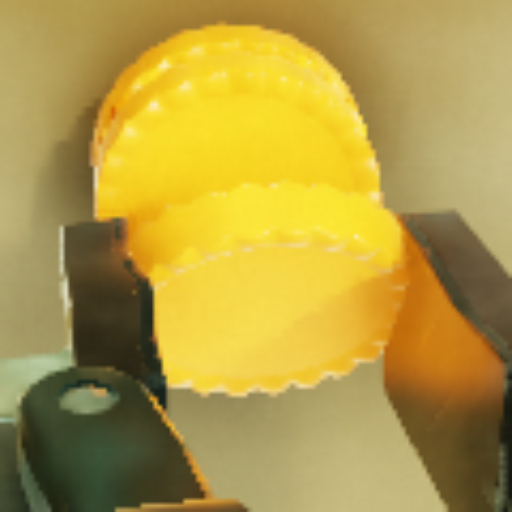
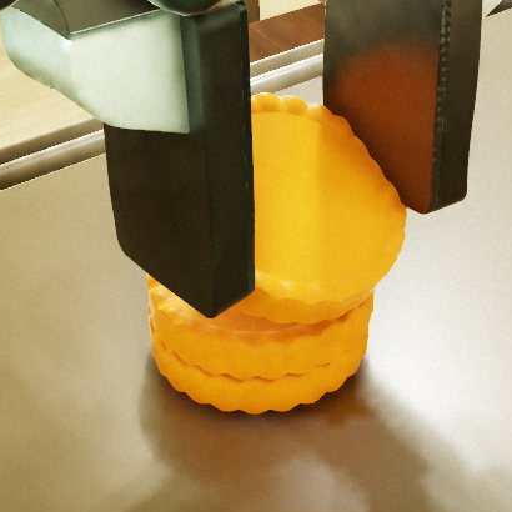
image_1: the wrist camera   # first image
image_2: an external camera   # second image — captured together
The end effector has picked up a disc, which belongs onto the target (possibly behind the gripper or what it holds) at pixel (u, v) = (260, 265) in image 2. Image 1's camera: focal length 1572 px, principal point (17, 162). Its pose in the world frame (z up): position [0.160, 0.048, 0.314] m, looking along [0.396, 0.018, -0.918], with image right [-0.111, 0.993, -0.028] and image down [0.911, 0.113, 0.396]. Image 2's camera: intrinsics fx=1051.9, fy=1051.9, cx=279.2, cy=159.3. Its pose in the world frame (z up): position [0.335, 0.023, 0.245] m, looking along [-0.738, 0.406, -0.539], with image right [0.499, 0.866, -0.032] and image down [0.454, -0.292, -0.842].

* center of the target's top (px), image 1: (237, 205)
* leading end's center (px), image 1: (256, 268)
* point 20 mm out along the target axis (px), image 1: (258, 289)
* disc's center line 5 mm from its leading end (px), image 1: (263, 307)
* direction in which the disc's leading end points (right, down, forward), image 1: [-0.04, -0.79, 0.61]
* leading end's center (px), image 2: (278, 216)
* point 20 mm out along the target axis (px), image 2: (254, 144)
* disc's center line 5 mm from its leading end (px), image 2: (290, 197)
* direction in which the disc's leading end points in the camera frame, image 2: [-0.32, 0.55, 0.77]
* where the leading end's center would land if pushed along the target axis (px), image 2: (280, 272)
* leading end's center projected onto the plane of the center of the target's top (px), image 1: (247, 229)

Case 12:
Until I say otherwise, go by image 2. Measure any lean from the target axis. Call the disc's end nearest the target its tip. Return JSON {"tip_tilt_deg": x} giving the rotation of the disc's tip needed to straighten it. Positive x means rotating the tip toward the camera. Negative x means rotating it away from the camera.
{"tip_tilt_deg": 22.7}

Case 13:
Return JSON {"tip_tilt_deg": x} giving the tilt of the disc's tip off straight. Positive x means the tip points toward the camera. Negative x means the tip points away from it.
{"tip_tilt_deg": -22.7}

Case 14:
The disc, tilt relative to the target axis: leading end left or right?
left

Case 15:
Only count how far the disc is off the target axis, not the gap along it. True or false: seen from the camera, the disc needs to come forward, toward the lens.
False
